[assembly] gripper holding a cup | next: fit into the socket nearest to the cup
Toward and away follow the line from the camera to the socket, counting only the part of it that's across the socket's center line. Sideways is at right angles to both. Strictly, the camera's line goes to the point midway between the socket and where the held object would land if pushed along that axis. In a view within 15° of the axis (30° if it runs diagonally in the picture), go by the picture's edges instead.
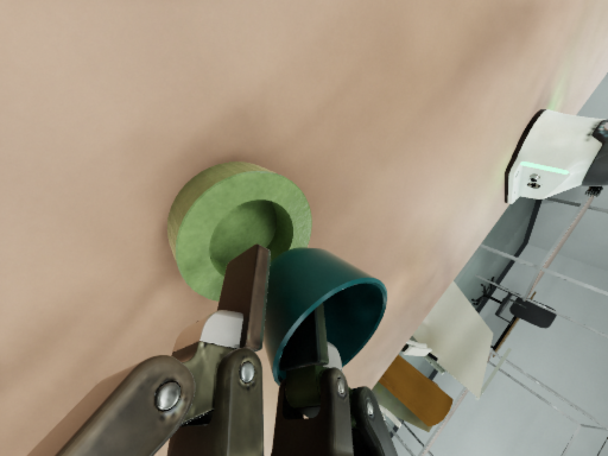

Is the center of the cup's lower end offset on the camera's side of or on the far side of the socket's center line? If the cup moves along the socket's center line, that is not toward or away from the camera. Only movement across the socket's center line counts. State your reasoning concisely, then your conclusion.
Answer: Leading end at (291, 278), socket at (255, 242)
Gap along the axis ≈ 34.1 mm
Pushed straight in, it lands at (265, 252)
Its miss has a component of 14.3 px away from the camera
Scale that way ≈ 1.13 px/mm
Offset = 14.3 / 1.13 = 12.7 mm
Final answer: Far side

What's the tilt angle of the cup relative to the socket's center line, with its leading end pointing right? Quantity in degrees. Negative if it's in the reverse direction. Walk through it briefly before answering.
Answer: Leading end at (291, 278)
30 mm back along its center line: (319, 314)
If it were straight, that would be at (323, 310)
The difference has a component of 5.0 px left
At about 2.01 px/mm, that's 5.0 / 2.01 = 2.5 mm
Its rear end leans asin(2.5 / 30) = 5° that way, so its leading end points right
Final answer: +5

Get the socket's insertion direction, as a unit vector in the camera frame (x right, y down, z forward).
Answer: [-0.58, -0.38, 0.72]

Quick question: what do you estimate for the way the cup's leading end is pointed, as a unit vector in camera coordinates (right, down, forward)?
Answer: [-0.52, -0.43, 0.74]

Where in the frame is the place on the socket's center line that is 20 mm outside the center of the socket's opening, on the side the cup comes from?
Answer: (269, 256)

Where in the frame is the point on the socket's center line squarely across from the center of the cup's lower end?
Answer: (281, 268)

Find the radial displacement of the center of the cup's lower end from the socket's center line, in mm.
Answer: 12.7
